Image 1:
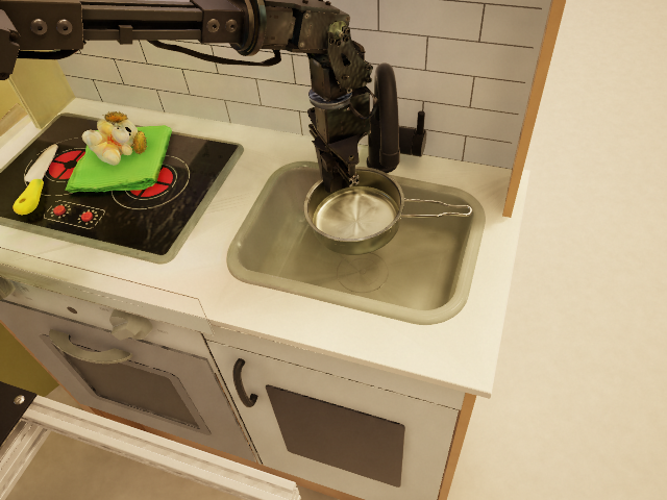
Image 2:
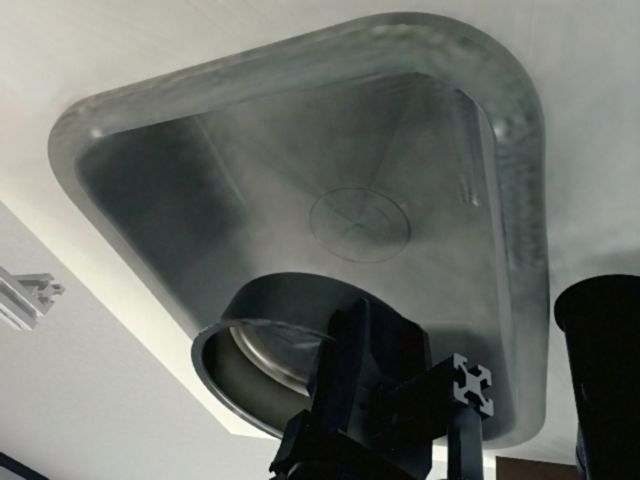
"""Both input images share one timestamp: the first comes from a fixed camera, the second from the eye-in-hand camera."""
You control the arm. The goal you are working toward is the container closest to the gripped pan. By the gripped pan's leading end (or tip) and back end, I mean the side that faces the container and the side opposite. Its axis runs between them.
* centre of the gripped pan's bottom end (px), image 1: [356, 221]
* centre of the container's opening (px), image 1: [357, 229]
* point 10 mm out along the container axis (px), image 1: [357, 222]
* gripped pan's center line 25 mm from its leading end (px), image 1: [354, 205]
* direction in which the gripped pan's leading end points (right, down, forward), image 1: [0.13, 0.62, 0.78]
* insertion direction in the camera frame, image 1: [0.07, 0.65, 0.76]
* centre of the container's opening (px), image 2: [327, 325]
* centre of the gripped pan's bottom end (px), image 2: [325, 340]
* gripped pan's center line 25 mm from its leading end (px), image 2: [307, 390]
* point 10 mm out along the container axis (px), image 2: [322, 343]
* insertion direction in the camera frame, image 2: [0.25, -0.69, 0.68]
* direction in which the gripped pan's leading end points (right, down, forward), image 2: [0.31, -0.66, 0.69]
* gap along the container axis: 8.8 mm
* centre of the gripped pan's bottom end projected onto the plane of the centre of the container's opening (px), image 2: [330, 324]
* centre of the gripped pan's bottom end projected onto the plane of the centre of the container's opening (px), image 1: [356, 227]
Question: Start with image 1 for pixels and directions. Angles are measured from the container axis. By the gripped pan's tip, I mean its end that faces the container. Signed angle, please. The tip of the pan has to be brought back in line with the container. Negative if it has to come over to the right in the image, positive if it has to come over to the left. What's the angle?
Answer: 4°
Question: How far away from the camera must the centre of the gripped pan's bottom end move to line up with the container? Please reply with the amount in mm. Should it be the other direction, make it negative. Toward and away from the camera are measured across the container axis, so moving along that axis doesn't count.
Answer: -2.1
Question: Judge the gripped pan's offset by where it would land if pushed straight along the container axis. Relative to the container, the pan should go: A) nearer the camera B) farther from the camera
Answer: A
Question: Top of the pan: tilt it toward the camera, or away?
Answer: Away
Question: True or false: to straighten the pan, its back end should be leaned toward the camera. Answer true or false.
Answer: false
